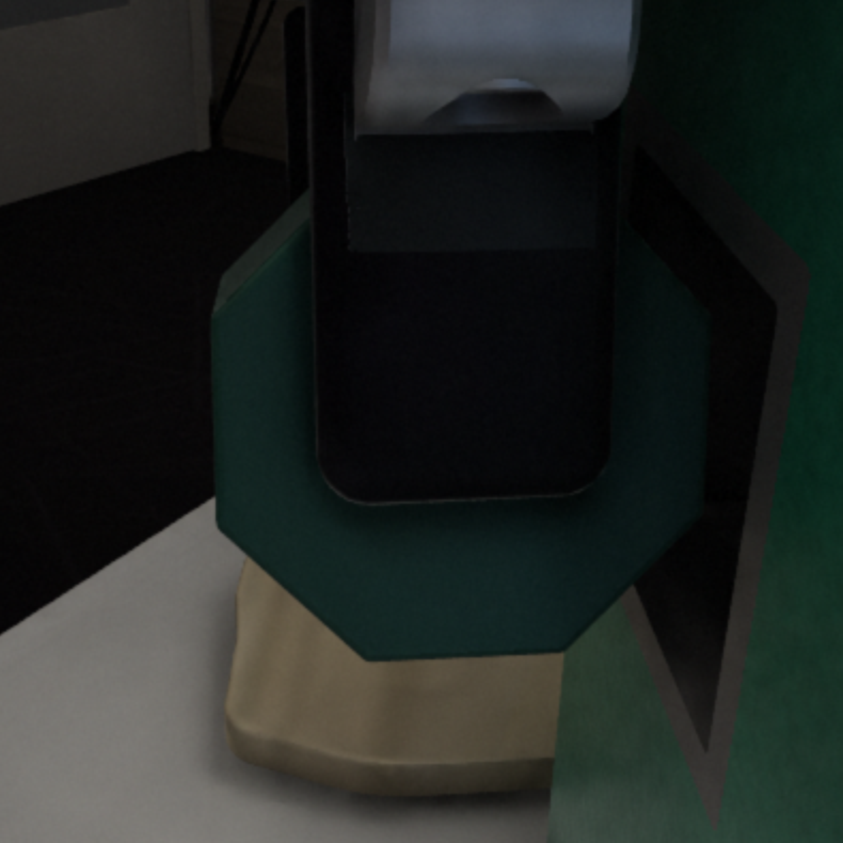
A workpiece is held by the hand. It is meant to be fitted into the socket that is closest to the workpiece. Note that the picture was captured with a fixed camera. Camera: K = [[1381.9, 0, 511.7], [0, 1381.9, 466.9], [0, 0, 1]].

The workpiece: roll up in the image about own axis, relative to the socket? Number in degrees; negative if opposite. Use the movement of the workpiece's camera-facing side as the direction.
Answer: 17
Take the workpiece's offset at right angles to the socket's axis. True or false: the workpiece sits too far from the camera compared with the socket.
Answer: True
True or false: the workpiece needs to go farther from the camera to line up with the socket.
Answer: False
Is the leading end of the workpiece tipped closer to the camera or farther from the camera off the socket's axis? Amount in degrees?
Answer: 1° farther
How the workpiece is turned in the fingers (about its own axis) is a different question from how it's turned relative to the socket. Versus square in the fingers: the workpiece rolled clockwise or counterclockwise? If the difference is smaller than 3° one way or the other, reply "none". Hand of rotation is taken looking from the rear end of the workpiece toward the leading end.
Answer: none
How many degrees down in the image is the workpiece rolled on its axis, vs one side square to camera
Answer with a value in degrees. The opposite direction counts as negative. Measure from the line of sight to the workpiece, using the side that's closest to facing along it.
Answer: 9
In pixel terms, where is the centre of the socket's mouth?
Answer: (669, 427)
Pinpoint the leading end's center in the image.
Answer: (641, 380)
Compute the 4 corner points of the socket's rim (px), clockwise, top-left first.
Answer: (636, 139), (778, 306), (706, 757), (599, 504)
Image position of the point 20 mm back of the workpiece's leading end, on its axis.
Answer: (426, 383)
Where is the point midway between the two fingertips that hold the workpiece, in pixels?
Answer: (424, 438)
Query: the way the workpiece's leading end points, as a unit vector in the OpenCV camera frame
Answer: [0.98, -0.02, 0.18]
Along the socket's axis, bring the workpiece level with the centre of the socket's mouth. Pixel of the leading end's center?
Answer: (653, 380)
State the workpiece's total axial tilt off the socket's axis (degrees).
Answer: 1
